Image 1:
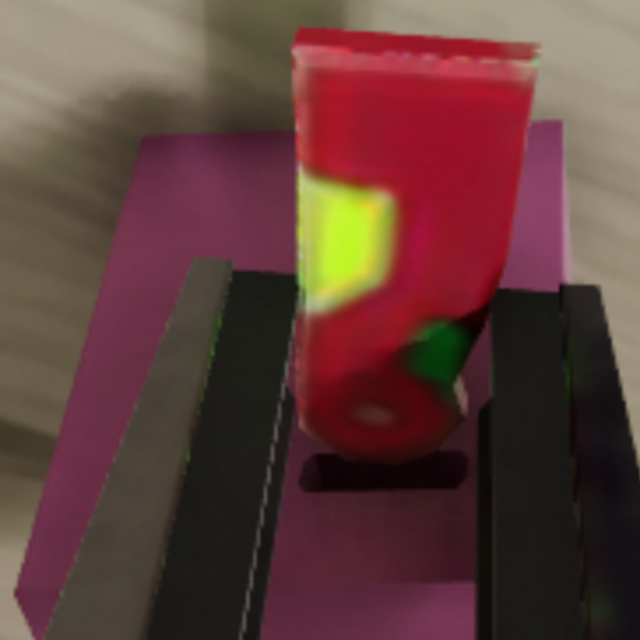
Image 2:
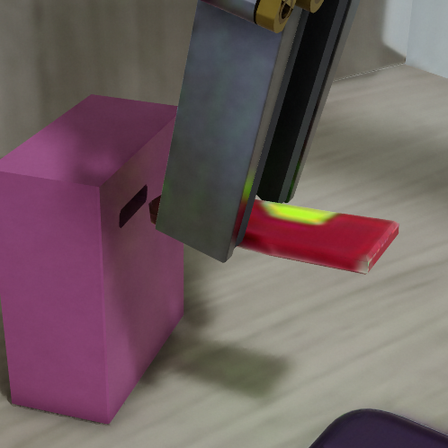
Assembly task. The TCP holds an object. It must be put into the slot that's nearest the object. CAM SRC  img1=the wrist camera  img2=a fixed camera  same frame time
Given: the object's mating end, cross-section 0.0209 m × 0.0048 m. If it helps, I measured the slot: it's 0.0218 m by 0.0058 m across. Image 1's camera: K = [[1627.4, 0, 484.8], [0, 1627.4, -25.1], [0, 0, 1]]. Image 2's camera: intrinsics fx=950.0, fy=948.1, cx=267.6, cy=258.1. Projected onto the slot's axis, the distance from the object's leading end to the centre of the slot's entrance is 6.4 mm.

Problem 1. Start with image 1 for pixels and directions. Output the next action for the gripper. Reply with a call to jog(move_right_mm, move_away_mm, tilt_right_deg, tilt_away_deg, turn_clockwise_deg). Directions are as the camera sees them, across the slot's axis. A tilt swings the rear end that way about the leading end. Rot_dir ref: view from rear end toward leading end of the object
jog(0.3, 1.6, -9, 6, 2)

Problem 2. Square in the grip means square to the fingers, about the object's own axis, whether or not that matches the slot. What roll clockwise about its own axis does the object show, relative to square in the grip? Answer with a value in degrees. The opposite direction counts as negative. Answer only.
-2

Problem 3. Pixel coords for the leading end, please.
[377, 451]

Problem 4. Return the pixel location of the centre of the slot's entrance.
[383, 471]

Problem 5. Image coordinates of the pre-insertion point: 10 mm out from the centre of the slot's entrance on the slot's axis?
[374, 423]

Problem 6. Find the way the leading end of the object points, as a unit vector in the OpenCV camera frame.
[-0.09, 0.74, 0.67]

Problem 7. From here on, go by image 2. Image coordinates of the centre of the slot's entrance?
[133, 205]

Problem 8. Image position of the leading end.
[153, 204]

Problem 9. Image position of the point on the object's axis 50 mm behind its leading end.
[310, 232]

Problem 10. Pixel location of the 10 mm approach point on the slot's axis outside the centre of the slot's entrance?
[165, 210]

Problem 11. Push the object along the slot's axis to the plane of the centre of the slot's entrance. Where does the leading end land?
[133, 200]

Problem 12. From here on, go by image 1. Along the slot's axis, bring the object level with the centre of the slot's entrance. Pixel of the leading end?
[383, 482]
